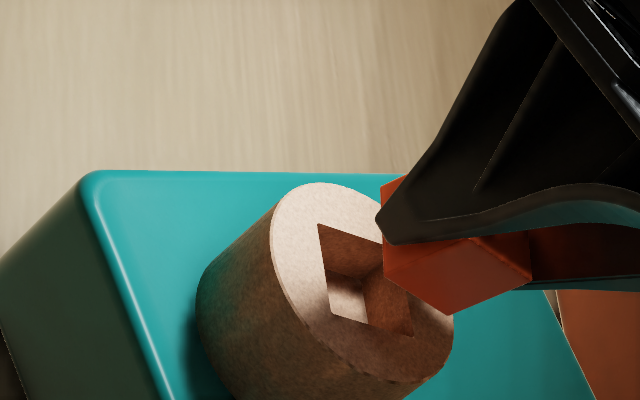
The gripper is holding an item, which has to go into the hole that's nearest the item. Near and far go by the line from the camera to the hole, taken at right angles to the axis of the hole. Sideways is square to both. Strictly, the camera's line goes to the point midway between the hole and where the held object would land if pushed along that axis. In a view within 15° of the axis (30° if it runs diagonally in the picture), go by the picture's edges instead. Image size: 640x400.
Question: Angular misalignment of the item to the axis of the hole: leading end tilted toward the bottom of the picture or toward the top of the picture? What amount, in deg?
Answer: up, 13°
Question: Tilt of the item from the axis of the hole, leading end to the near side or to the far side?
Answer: near side
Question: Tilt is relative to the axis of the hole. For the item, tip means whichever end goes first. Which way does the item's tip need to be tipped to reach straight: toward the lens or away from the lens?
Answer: Away from the lens, by 5°.
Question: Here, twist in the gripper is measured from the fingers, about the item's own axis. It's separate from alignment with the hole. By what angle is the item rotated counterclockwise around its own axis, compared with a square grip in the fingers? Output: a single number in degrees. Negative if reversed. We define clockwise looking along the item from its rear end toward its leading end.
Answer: 0
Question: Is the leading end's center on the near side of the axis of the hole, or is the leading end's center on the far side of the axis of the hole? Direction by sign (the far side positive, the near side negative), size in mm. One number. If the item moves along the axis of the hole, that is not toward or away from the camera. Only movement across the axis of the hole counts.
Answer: 4.8
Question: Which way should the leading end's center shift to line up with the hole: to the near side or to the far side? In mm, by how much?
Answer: near side, 4.8 mm
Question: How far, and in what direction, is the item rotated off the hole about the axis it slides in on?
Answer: 3 degrees clockwise
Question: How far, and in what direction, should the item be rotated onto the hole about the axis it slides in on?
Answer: 3 degrees counterclockwise
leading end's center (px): [412, 251]
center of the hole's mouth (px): [365, 280]
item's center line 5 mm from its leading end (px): [427, 245]
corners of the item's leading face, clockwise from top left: [378, 185], [441, 228], [447, 318], [382, 277]
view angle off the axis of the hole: 53°
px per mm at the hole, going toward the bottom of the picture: 3.5
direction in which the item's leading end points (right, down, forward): [-0.77, 0.37, 0.53]
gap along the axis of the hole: 15.5 mm
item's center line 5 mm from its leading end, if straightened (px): [424, 242]
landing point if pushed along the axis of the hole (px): [378, 279]
